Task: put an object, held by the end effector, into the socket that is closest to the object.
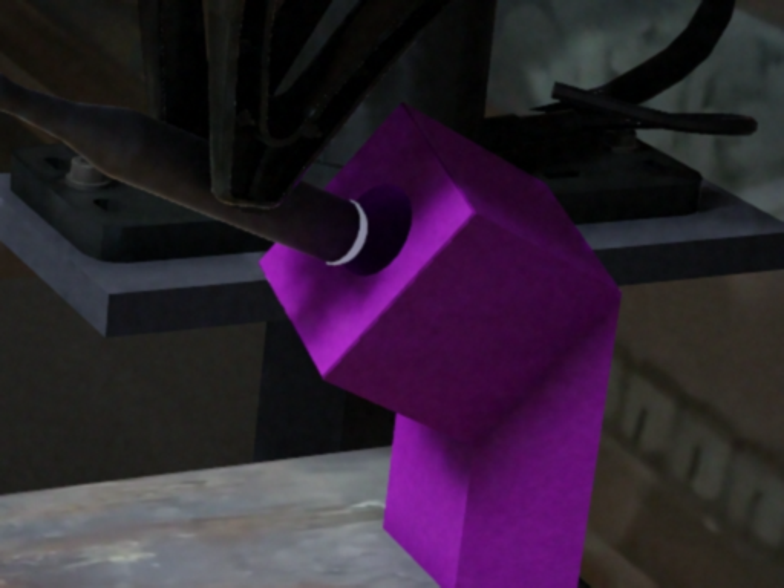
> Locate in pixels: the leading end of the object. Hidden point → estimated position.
(350, 236)
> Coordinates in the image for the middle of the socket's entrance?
(374, 229)
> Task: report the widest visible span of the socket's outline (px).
98 px
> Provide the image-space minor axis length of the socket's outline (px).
65 px
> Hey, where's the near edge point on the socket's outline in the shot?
(404, 245)
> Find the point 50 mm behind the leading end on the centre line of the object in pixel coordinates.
(152, 155)
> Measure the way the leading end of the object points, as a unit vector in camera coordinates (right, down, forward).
[0.70, 0.28, 0.66]
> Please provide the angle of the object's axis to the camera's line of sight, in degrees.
50 deg
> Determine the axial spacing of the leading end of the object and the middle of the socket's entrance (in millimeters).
1 mm
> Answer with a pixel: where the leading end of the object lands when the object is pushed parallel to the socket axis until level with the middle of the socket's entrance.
(354, 238)
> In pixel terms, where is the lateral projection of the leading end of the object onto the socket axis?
(370, 227)
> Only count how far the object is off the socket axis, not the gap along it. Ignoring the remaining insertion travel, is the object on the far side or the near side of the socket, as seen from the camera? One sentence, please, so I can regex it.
It is on the far side.
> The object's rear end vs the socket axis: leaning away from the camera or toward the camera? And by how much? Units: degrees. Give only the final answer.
away, 1 deg
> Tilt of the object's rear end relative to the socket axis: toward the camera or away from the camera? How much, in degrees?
away, 1 deg
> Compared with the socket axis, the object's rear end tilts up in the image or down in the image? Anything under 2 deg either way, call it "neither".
down
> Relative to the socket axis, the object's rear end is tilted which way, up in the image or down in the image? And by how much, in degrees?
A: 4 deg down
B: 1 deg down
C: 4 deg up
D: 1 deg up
A
